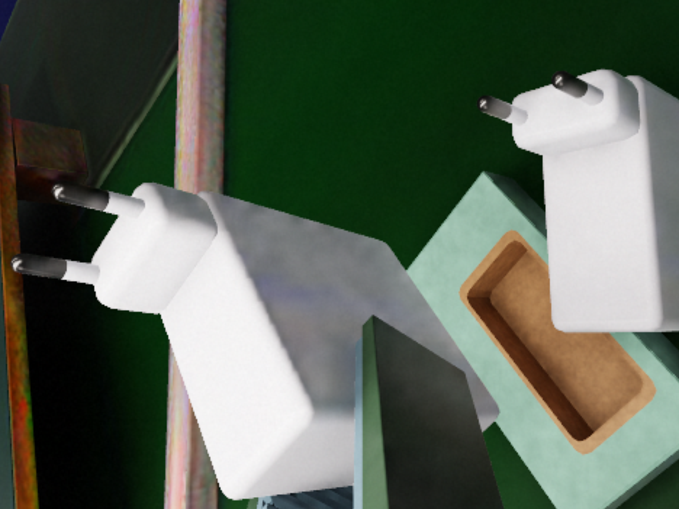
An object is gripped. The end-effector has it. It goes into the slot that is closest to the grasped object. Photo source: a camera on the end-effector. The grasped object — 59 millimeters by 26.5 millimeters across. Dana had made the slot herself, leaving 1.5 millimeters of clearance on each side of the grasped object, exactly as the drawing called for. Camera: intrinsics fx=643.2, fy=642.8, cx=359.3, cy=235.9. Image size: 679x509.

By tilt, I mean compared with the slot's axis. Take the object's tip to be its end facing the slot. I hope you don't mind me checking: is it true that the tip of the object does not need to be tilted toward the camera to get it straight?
No
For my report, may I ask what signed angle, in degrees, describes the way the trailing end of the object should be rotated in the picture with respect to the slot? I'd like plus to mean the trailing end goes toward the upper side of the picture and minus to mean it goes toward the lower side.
-6°
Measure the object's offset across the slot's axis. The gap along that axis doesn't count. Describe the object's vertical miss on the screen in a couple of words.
Too far down
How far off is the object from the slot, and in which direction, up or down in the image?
2.3 mm down
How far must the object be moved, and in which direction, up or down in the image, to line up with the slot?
2.3 mm up
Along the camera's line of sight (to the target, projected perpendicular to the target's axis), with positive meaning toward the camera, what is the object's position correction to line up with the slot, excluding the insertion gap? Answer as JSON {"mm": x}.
{"mm": 5.6}
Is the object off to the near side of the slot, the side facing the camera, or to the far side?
far
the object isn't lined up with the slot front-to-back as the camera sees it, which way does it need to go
forward, toward the camera
